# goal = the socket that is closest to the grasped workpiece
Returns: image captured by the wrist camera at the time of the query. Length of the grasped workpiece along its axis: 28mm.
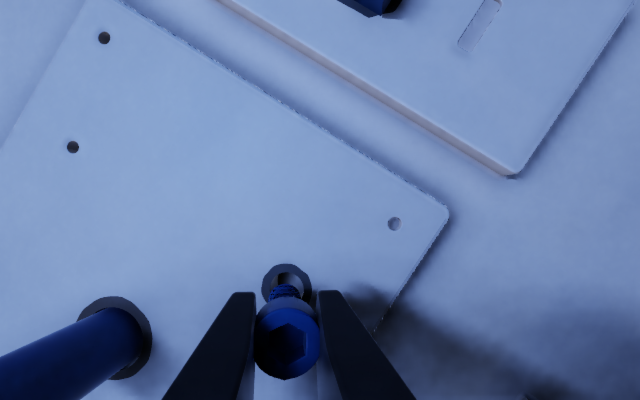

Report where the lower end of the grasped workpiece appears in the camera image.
[284, 299]

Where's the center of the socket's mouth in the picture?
[286, 289]

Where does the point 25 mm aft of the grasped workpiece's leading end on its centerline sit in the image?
[286, 337]

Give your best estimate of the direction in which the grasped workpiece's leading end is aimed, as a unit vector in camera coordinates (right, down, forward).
[-0.11, -0.01, 0.99]

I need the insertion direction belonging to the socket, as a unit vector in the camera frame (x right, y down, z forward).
[0.09, -0.01, 1.00]

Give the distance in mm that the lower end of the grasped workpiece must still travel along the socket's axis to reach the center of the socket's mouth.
1.5 mm

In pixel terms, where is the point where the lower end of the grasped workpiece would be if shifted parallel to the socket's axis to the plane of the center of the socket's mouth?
[285, 297]

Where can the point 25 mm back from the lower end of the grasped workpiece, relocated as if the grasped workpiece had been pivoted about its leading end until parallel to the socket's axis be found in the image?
[259, 337]

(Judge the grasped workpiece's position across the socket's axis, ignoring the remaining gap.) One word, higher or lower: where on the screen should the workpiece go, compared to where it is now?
higher

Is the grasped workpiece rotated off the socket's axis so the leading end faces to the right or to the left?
left

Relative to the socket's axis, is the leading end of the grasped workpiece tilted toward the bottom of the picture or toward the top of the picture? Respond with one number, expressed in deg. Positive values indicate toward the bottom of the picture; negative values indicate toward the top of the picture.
0
